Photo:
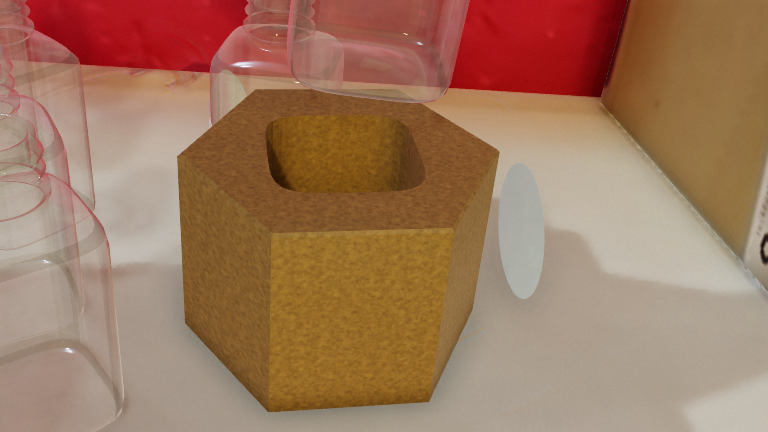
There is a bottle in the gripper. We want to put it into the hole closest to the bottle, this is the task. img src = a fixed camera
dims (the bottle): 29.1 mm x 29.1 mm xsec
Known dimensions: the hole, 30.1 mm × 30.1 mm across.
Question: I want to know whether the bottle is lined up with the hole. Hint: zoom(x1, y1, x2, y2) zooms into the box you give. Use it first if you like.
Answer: zoom(190, 0, 550, 360)
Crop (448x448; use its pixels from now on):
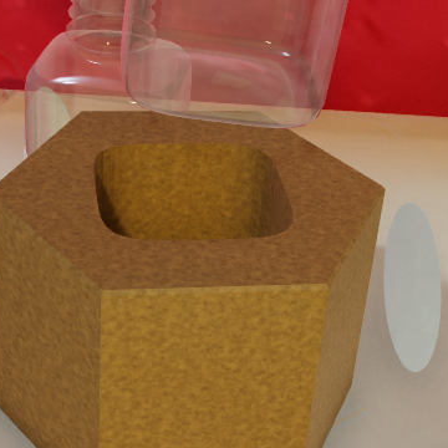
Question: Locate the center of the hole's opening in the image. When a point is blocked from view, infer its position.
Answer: (191, 188)
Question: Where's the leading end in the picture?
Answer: (217, 84)
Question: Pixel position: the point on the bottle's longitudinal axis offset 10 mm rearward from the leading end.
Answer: (228, 20)
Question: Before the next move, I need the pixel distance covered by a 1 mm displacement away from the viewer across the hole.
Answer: 3.2
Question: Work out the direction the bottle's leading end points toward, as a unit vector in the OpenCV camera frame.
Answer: [-0.17, 0.82, 0.55]
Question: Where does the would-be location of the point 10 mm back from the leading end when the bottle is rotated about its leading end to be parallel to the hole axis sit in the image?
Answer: (222, 19)
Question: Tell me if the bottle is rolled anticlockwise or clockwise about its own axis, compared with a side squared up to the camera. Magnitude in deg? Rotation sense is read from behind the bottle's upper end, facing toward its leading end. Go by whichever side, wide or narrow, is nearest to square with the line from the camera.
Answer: anticlockwise, 7°
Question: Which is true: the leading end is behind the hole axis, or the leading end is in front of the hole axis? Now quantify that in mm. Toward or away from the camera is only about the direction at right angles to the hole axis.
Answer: in front, 4.6 mm
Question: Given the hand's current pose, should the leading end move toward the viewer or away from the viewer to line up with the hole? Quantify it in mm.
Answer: away, 4.6 mm
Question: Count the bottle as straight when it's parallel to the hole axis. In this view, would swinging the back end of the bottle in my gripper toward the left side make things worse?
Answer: No
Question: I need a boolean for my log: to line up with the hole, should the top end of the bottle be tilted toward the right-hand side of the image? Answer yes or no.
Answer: no
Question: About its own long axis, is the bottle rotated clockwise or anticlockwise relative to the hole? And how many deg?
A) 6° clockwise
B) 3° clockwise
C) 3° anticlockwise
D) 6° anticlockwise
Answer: A
